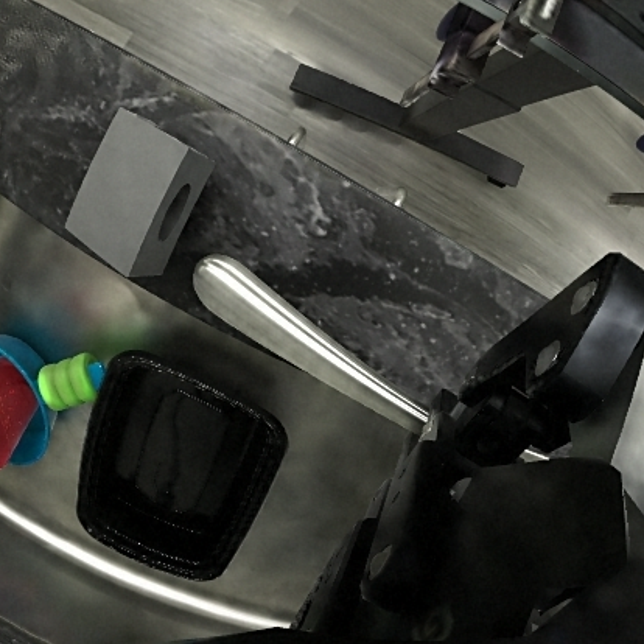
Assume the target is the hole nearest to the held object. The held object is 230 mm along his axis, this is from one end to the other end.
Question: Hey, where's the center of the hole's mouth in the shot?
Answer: (174, 213)

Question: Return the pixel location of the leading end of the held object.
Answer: (196, 265)

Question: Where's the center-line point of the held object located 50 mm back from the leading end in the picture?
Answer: (307, 347)

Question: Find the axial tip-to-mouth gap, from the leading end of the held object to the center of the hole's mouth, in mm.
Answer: 13 mm

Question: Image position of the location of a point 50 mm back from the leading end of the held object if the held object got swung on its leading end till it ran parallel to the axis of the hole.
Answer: (313, 336)

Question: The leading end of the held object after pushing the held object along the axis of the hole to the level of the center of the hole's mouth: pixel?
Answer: (170, 247)

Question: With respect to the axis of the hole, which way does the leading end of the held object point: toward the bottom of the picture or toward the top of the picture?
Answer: up

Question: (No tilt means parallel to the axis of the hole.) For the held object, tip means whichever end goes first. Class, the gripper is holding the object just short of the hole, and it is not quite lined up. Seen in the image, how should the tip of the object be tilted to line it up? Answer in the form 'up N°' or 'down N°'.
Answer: down 5°

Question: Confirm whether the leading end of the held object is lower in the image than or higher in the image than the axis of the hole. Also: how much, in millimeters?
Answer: lower, 11 mm

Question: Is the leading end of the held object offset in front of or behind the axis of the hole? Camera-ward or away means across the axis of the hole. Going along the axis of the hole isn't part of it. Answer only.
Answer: behind

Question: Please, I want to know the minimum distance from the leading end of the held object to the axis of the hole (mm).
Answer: 16 mm
